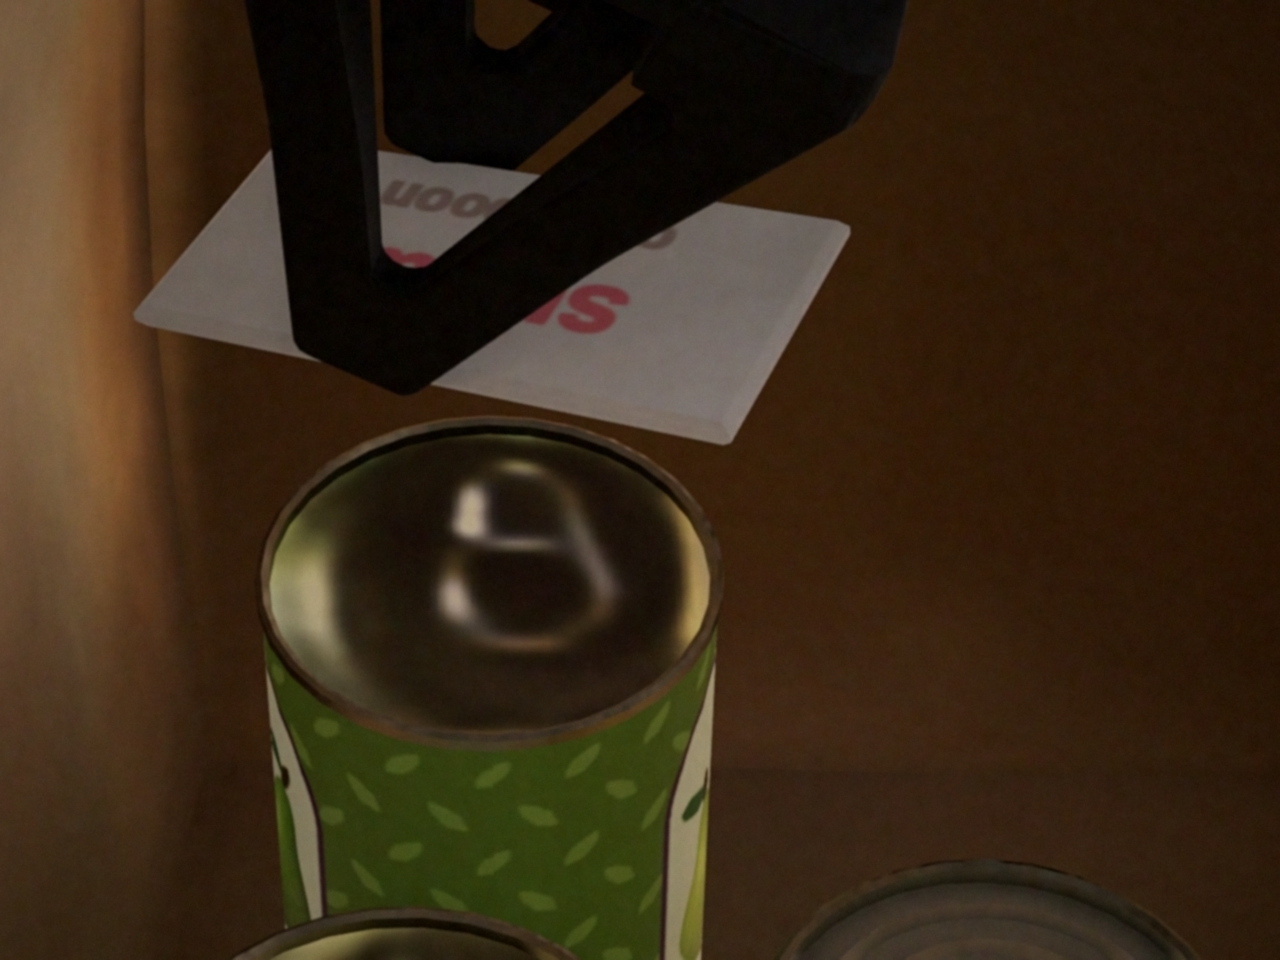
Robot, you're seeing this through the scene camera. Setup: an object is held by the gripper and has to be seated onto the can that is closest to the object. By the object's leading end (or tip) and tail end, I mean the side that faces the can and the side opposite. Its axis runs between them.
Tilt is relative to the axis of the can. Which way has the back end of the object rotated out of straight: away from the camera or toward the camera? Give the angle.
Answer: Away from the camera, 6°
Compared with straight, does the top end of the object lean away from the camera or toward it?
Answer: away
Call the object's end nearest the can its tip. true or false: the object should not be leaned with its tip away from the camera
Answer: false
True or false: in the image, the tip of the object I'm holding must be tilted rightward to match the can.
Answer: False
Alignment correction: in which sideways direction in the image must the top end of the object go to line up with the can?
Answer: Right
